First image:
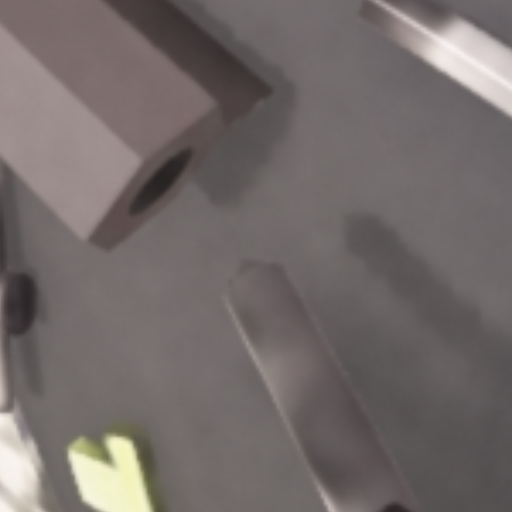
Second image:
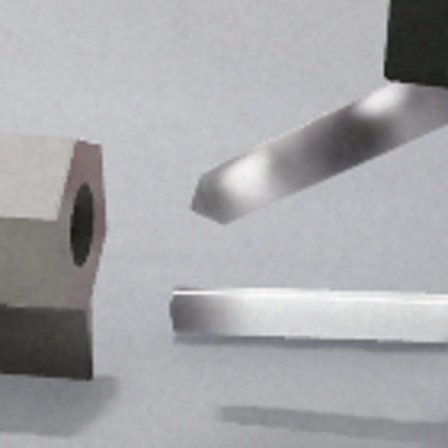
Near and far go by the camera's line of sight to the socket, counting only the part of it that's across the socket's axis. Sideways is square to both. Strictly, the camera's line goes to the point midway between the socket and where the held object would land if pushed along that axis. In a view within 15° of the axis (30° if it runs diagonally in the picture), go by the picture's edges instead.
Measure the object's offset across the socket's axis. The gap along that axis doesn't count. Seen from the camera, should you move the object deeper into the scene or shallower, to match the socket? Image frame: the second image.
Shallower
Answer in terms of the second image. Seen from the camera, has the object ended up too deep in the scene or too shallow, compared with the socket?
Too deep
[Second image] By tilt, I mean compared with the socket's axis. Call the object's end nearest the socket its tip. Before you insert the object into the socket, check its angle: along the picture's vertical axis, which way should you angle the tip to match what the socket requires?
Up
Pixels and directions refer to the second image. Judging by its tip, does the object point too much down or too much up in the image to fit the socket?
down
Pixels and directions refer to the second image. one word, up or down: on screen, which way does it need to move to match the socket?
down
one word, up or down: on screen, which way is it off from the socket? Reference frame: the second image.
up
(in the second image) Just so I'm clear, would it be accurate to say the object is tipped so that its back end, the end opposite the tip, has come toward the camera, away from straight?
Yes
